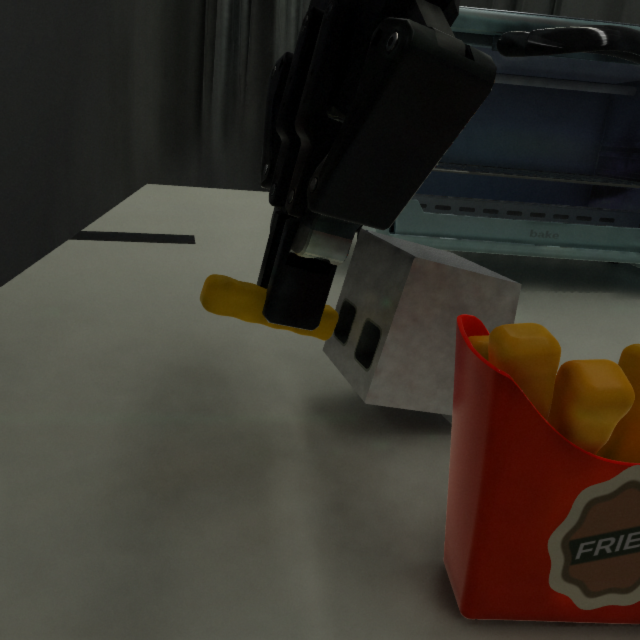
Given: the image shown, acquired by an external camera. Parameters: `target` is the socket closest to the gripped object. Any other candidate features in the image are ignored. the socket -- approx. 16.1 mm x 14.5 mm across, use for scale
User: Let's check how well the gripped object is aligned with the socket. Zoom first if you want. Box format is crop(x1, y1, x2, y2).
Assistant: crop(190, 210, 390, 410)
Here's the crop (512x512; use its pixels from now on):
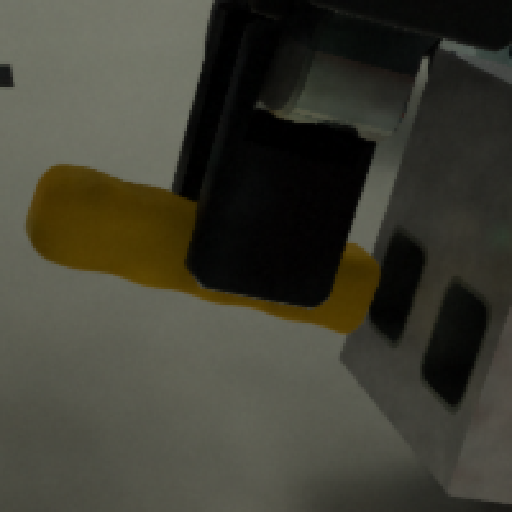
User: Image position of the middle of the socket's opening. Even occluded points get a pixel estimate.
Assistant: [395, 286]
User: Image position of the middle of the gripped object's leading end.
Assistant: [365, 292]
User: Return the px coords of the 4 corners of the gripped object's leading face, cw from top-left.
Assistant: [367, 247], [390, 269], [362, 338], [341, 314]
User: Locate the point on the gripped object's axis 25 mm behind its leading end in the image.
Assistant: [215, 252]
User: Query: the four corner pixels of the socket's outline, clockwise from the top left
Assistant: [394, 225], [427, 254], [396, 349], [366, 315]
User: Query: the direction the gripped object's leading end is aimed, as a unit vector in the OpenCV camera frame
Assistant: [0.88, 0.23, 0.41]
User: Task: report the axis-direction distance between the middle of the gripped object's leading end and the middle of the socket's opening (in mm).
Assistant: 8.2
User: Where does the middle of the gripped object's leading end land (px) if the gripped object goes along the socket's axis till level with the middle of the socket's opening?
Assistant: [412, 301]
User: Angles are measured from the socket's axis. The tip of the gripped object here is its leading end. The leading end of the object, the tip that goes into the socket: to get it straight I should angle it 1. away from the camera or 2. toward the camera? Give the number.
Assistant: 2
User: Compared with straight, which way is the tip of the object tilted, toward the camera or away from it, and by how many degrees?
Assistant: Away from the camera, 2°
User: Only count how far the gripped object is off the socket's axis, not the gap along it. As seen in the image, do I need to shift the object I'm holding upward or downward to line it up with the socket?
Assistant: upward
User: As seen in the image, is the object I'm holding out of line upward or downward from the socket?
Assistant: downward
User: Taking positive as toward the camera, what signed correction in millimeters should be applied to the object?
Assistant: -7.2 mm
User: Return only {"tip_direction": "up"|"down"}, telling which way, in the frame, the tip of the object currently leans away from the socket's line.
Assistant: {"tip_direction": "down"}
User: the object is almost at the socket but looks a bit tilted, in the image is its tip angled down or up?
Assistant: its tip is angled down.
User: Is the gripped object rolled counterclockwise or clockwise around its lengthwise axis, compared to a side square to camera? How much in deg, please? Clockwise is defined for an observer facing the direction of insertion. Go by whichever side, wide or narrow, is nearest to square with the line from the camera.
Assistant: 15 degrees clockwise
